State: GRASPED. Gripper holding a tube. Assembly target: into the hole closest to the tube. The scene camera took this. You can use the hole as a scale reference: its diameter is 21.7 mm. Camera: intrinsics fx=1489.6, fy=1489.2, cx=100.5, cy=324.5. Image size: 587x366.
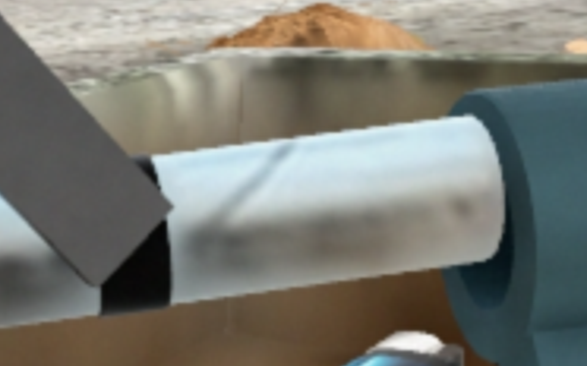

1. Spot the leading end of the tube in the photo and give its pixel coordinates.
[477, 188]
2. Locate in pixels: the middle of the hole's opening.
[480, 229]
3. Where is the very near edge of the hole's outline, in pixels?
[513, 226]
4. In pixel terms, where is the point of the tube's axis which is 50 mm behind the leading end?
[95, 241]
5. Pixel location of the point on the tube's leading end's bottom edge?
[486, 261]
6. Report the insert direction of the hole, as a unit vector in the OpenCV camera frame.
[0.99, -0.11, 0.11]
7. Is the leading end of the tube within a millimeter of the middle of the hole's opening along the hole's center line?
yes
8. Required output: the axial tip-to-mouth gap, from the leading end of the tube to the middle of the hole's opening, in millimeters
0.9 mm
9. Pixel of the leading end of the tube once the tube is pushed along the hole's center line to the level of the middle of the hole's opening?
[483, 187]
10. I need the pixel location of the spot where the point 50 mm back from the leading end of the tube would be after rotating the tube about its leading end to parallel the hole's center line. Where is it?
[95, 229]
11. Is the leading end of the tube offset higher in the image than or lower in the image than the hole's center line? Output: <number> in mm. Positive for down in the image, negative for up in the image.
-5.3
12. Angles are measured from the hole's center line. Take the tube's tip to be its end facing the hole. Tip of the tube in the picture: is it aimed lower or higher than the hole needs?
higher
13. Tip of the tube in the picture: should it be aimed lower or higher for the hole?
lower
